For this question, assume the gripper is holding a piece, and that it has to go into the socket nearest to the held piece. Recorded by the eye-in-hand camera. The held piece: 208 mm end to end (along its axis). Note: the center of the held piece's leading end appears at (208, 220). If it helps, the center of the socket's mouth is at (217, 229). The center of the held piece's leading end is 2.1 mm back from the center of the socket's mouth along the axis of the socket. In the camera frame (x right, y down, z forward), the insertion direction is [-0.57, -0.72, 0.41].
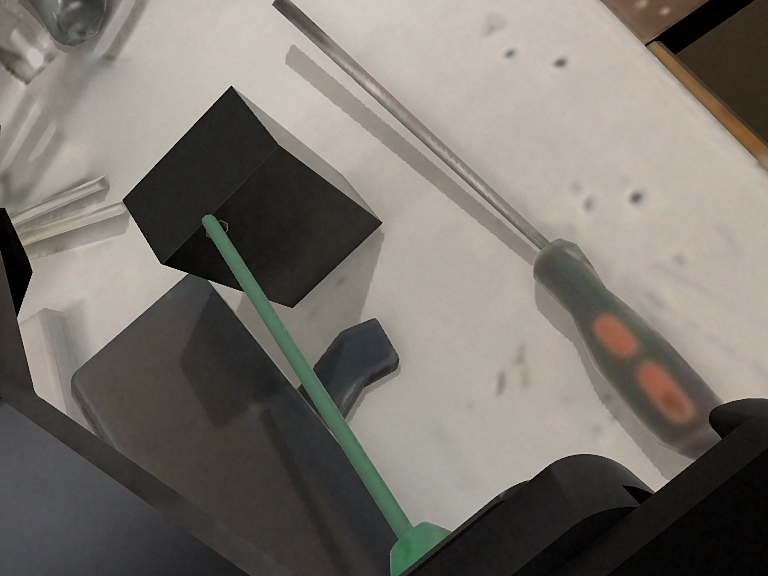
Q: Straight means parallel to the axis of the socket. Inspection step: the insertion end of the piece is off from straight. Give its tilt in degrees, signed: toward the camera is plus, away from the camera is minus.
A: -11°
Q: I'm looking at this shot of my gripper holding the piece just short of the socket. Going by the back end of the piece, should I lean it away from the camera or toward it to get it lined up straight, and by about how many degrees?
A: Away from the camera, 11°
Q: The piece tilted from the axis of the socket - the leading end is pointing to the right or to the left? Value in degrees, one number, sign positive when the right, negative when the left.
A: 1
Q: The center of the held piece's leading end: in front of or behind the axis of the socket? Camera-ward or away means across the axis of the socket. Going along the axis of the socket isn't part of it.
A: In front
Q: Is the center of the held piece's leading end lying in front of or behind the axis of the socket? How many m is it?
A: 0.0098 m in front
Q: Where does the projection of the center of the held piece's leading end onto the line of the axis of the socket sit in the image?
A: (220, 233)
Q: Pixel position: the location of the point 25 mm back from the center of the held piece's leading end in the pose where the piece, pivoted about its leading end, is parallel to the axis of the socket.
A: (244, 272)
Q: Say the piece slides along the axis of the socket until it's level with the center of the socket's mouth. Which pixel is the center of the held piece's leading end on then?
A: (205, 215)
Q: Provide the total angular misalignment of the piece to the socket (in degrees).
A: 11
